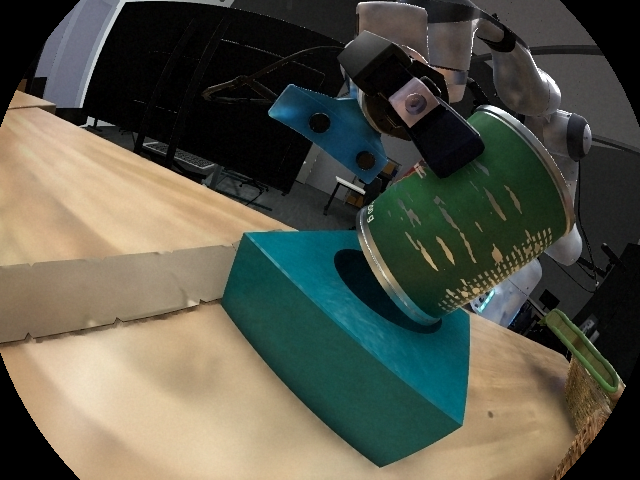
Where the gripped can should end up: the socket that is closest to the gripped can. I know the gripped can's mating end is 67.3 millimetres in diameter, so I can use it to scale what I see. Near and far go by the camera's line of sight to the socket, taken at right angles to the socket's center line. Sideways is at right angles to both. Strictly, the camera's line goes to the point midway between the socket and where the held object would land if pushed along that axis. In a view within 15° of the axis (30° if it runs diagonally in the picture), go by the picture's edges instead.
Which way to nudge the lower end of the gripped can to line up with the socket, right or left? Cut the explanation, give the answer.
right

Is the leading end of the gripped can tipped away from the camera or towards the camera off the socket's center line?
away

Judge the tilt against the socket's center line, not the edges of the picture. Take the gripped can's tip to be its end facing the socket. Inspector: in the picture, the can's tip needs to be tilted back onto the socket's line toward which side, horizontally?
Right

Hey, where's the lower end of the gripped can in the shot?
x=402, y=263

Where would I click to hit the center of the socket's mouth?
x=391, y=286

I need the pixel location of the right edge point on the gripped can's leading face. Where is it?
x=437, y=315

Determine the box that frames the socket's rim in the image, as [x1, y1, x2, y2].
[334, 249, 441, 333]

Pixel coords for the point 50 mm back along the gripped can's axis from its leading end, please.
x=485, y=202

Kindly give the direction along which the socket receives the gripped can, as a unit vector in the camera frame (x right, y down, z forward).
[-0.44, 0.83, 0.34]

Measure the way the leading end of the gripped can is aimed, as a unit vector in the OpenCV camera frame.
[-0.63, 0.56, 0.53]

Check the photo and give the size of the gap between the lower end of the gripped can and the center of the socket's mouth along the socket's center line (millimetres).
14.2 mm

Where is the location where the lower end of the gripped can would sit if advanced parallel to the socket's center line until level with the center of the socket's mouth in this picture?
x=387, y=285

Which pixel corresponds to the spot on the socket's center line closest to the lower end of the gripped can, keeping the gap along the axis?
x=406, y=264
